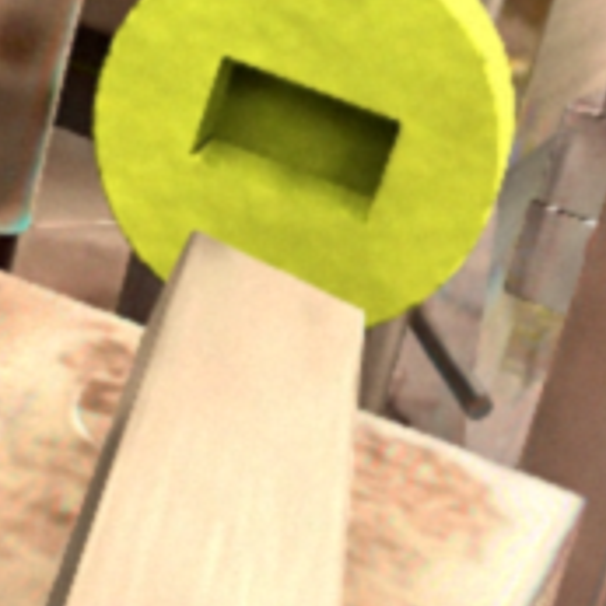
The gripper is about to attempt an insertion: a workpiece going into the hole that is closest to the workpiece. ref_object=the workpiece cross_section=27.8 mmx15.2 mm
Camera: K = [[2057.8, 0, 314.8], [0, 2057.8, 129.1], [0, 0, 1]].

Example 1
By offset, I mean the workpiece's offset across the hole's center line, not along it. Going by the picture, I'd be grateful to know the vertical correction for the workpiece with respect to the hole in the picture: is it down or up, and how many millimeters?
Up, 18.4 mm
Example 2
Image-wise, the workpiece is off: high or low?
Low
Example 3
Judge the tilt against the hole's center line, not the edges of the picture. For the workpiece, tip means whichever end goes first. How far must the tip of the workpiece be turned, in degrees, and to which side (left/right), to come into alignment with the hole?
6 degrees, right
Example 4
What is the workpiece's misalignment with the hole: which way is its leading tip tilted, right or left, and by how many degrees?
Left, 6 degrees
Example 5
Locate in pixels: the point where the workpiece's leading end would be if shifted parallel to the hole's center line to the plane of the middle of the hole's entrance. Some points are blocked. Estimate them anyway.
(297, 251)
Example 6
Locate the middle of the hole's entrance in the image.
(294, 140)
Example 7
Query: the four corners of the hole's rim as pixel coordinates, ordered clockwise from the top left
(222, 54), (402, 122), (365, 224), (188, 157)
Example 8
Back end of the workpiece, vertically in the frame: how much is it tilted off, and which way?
4°, down
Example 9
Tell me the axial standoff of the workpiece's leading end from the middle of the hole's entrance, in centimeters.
3.43
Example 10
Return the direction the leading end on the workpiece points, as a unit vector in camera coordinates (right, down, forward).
[0.05, -0.27, 0.96]
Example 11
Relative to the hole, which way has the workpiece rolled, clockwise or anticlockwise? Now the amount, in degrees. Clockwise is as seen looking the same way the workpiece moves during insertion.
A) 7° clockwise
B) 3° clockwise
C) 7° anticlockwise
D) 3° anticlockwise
A
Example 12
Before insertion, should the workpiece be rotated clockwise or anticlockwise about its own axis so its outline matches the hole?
anticlockwise
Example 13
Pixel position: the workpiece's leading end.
(257, 313)
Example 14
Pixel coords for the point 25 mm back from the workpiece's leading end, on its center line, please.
(242, 380)
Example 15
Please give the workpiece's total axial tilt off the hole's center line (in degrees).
8
